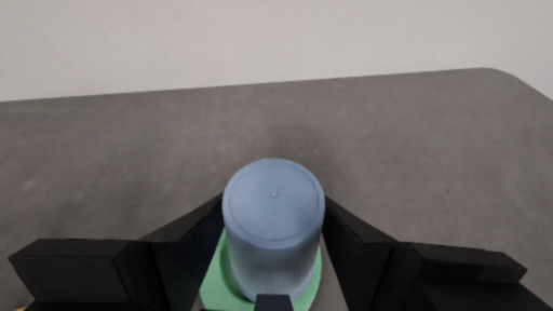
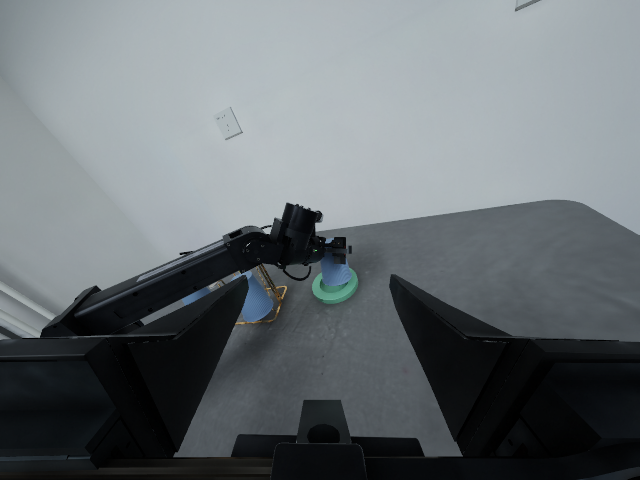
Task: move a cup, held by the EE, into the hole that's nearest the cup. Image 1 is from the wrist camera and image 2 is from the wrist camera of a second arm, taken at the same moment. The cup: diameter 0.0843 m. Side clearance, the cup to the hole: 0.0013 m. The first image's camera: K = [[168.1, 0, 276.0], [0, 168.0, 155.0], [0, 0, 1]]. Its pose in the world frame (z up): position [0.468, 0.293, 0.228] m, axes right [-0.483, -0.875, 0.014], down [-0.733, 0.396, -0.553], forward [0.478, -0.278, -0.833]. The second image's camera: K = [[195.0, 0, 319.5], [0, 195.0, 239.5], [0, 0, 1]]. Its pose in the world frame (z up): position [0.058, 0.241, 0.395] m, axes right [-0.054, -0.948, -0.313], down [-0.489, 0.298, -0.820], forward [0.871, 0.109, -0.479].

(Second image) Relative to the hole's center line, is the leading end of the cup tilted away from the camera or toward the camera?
toward

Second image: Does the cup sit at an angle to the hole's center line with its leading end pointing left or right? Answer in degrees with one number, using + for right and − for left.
-7

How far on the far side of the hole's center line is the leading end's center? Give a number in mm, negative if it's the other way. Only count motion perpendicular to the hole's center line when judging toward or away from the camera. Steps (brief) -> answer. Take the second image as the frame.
Leading end at (336,277), hole at (333,281)
Gap along the axis ≈ 16.5 mm
Pushed straight in, it lands at (338,281)
Its miss has a component of 1.9 px toward the camera
Scale that way ≈ 0.24 px/mm
Offset = 1.9 / 0.24 = 7.9 mm
=> -7.9

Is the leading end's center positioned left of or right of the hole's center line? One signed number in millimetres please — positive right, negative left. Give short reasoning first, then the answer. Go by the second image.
Leading end at (336,277), hole at (333,281)
Gap along the axis ≈ 16.5 mm
Pushed straight in, it lands at (338,281)
Its miss has a component of 4.2 px right
Scale that way ≈ 0.35 px/mm
Offset = 4.2 / 0.35 = 12.0 mm
=> 12.0

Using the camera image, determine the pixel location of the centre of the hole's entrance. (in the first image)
(260,252)

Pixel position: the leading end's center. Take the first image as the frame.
(273,251)

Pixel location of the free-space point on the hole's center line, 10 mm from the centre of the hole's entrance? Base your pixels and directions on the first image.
(259,252)

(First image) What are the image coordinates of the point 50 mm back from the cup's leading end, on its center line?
(273,232)

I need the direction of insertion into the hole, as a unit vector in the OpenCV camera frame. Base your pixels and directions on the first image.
[-0.01, 0.55, 0.83]

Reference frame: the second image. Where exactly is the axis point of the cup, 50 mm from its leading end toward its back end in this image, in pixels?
(333,261)

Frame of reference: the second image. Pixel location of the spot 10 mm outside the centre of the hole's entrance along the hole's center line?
(332,278)

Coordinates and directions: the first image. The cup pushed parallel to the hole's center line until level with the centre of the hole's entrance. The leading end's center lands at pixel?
(273,252)
